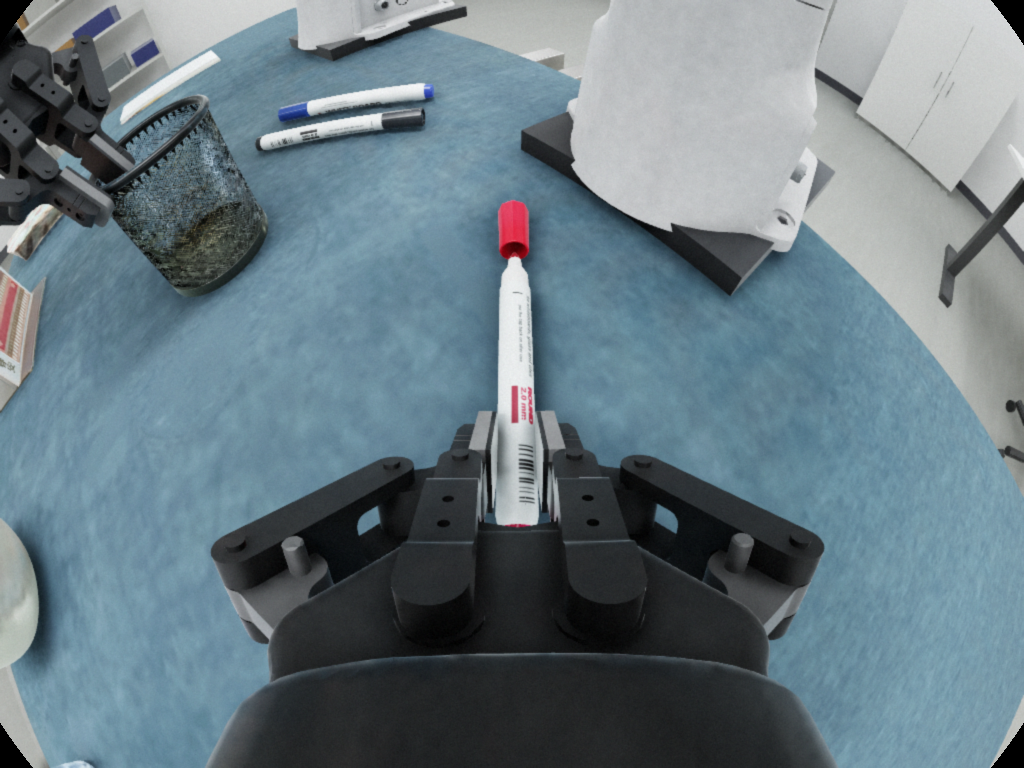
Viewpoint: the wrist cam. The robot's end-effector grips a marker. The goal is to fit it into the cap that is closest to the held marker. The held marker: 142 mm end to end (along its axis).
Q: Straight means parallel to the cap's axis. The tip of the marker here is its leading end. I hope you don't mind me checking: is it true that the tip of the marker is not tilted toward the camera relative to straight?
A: Yes

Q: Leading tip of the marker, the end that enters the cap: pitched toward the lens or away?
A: Away

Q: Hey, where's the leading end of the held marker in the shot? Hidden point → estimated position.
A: (514, 253)

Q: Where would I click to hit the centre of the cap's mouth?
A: (514, 250)

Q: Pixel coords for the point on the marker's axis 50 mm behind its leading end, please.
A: (515, 330)

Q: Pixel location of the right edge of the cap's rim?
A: (527, 250)

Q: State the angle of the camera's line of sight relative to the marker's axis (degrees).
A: 43 deg

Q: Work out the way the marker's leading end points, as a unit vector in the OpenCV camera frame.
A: [0.00, -0.87, 0.49]

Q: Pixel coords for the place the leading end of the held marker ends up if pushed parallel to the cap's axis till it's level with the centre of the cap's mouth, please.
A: (514, 250)

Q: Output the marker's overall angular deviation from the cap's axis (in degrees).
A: 4 deg
